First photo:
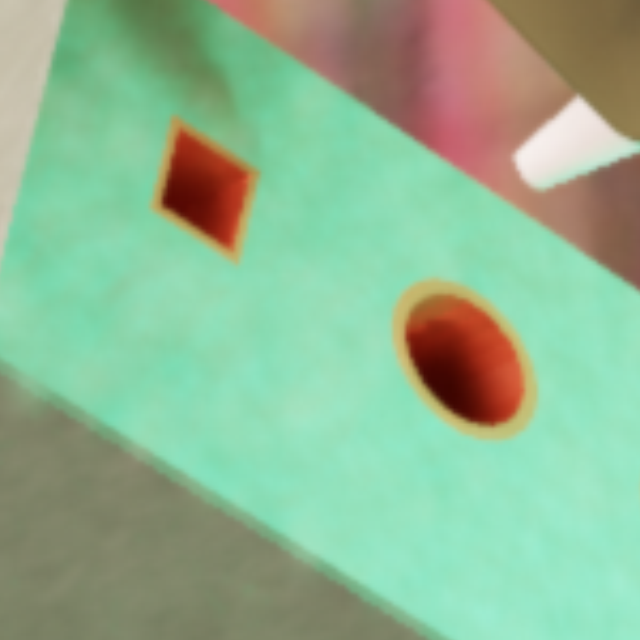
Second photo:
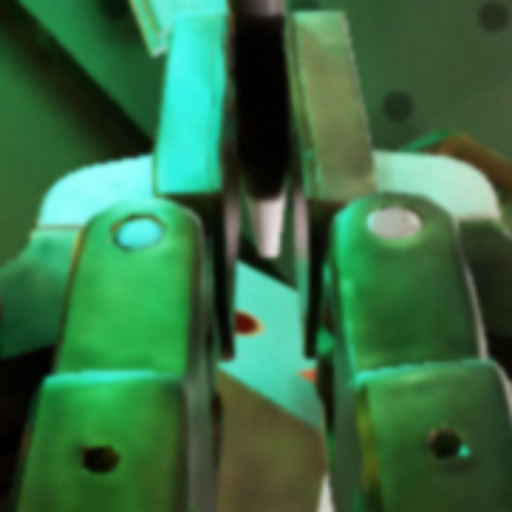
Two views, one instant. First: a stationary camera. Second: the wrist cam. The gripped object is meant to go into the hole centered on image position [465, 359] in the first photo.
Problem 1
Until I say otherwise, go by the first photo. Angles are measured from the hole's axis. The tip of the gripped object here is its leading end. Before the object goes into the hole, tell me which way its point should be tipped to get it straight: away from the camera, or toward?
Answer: Away

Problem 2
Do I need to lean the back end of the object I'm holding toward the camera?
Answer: Yes.

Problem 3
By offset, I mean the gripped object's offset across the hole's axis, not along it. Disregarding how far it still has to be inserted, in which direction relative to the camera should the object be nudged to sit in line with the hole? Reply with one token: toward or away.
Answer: away

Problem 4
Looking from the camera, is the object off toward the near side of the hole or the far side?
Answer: Near side

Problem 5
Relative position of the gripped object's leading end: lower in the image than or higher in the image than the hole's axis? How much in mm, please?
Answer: Higher, 8 mm
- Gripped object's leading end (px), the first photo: (528, 171)
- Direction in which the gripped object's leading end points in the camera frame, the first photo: [-0.78, 0.47, 0.41]
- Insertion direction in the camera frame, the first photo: [-0.73, 0.36, 0.59]
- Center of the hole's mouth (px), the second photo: (229, 320)
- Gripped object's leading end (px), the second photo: (268, 255)
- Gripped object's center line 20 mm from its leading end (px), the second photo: (260, 106)
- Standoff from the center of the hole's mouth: 13 mm
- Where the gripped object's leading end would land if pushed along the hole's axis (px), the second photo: (252, 346)
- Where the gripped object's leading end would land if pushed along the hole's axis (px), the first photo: (370, 251)

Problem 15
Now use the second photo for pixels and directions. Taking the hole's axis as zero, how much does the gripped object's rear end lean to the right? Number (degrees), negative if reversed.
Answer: -11

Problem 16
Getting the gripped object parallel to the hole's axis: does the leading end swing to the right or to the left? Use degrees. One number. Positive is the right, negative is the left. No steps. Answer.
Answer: -11
